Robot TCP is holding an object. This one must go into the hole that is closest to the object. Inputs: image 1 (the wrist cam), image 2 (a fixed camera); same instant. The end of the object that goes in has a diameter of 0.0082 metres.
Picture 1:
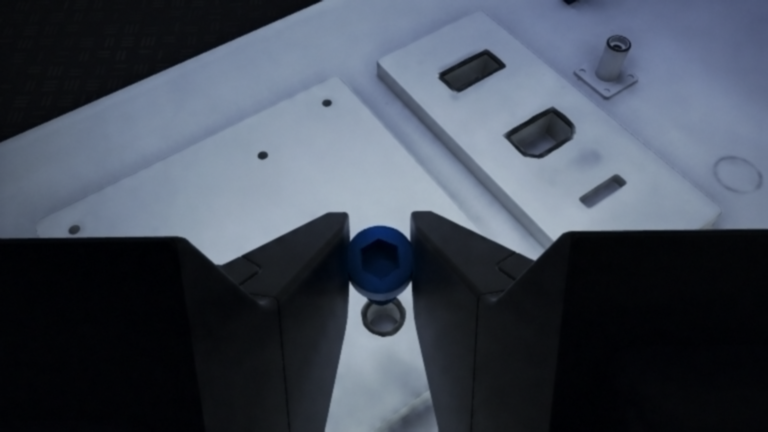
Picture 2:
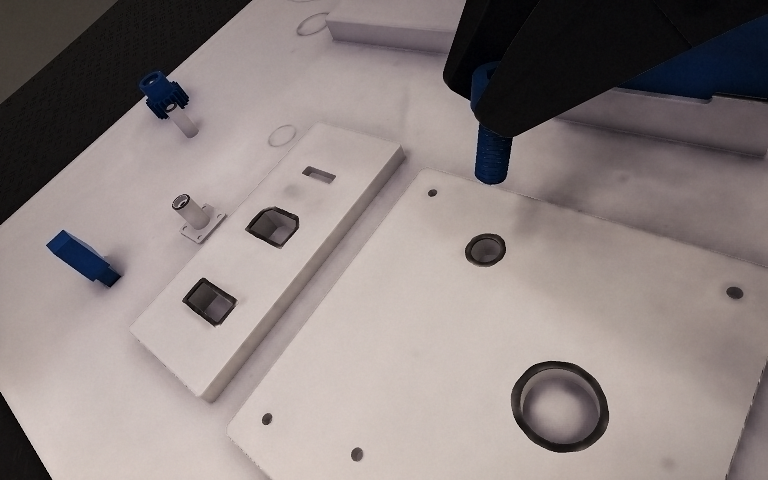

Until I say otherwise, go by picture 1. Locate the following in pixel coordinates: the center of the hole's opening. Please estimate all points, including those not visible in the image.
(383, 314)
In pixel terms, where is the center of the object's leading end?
(381, 287)
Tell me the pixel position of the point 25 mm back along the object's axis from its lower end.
(380, 262)
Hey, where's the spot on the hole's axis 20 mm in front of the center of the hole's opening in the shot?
(382, 282)
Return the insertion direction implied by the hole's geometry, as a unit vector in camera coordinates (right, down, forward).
[0.02, 0.54, 0.84]
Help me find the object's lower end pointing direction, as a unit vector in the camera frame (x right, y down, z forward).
[0.00, 0.30, 0.95]
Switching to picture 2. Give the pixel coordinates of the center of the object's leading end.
(490, 174)
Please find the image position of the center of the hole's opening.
(485, 249)
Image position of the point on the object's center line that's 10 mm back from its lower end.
(494, 143)
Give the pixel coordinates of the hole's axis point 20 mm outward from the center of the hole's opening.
(474, 210)
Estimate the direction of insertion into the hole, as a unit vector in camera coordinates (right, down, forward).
[0.31, 0.56, 0.76]
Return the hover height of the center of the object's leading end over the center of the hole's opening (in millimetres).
30 mm
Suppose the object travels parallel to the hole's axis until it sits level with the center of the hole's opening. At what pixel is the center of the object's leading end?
(504, 240)
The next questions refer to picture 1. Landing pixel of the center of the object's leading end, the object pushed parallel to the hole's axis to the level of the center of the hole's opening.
(383, 336)
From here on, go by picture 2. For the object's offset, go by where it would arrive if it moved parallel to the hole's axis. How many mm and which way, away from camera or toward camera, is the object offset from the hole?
2 mm away from the camera.
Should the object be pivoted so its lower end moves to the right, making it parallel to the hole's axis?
yes
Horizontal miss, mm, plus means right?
6 mm
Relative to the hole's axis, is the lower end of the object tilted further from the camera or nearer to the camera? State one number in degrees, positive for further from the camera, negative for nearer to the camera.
-5
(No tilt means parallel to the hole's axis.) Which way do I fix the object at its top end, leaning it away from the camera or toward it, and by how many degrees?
Toward the camera, 5°
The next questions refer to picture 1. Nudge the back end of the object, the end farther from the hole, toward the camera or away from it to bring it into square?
Away from it
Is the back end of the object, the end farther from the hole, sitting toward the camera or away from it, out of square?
Toward the camera
